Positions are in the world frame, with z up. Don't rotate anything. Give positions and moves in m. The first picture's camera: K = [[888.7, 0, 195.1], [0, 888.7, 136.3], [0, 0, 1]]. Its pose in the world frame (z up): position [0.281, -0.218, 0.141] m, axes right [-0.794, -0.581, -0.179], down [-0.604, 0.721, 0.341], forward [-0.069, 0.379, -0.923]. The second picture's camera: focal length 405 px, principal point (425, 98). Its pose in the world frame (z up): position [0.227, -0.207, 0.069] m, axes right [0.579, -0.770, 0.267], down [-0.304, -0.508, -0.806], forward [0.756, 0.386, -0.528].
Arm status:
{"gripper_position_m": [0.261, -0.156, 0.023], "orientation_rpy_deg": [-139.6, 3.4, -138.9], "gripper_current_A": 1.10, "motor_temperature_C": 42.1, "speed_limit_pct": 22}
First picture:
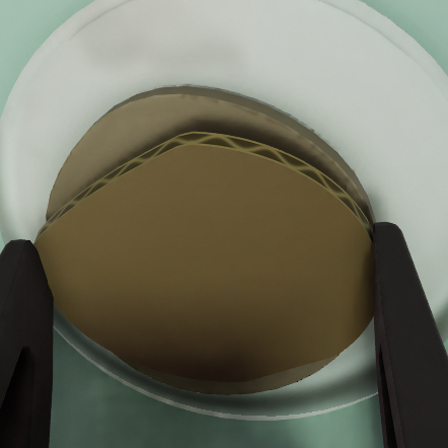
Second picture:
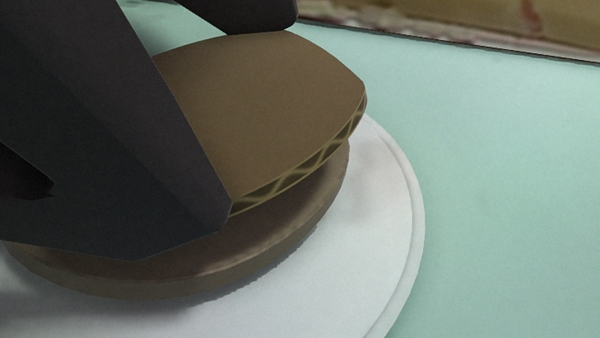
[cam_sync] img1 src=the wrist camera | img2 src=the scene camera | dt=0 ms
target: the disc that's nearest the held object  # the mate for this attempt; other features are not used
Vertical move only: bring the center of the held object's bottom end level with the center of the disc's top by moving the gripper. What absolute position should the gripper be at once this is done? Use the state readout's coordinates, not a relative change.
[0.261, -0.156, 0.013]
